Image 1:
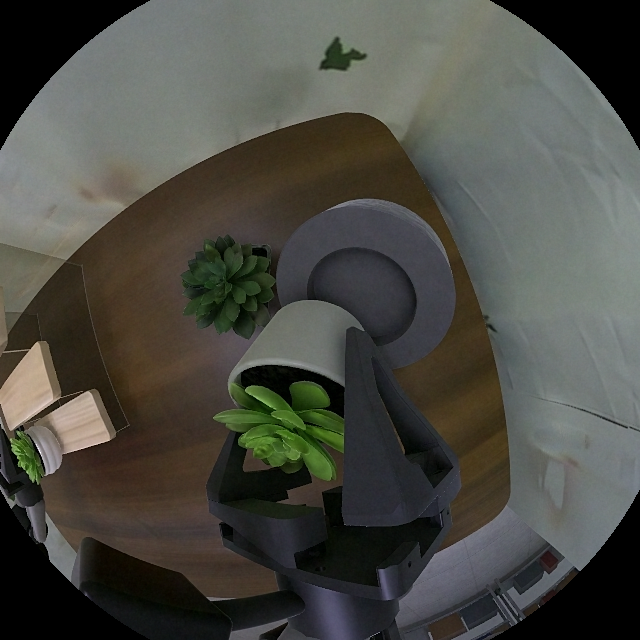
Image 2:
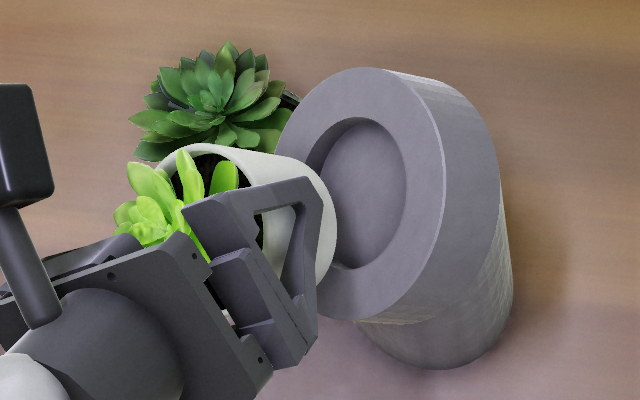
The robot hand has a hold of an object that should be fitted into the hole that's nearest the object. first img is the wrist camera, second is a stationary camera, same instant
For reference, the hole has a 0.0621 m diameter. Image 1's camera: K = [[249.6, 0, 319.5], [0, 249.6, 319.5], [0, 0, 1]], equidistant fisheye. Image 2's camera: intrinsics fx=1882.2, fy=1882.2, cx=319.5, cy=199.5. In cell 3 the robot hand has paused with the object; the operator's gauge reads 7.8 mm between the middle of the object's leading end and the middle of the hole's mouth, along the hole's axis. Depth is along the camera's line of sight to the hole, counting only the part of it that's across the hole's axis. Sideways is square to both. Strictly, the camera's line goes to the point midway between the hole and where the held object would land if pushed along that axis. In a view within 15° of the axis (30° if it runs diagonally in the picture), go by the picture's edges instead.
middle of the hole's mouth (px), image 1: x=359, y=302
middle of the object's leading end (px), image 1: x=317, y=339
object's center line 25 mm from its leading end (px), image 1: x=308, y=370
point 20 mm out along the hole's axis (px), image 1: x=349, y=322
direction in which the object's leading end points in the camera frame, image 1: [0.19, -0.61, 0.77]
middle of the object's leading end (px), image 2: x=282, y=228
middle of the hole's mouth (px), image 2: x=350, y=193
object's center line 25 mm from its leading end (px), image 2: x=243, y=230
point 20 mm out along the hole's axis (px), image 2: x=315, y=188
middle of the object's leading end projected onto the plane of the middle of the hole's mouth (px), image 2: x=296, y=230
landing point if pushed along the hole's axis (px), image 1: x=322, y=332

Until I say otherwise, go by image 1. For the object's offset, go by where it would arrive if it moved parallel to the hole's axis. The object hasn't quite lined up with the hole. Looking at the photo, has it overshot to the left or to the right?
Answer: It has overshot to the left.

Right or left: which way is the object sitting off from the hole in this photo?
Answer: left

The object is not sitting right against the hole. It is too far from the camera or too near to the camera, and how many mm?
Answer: Too far from the camera, by 33 mm.

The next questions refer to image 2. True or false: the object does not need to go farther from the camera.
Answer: True
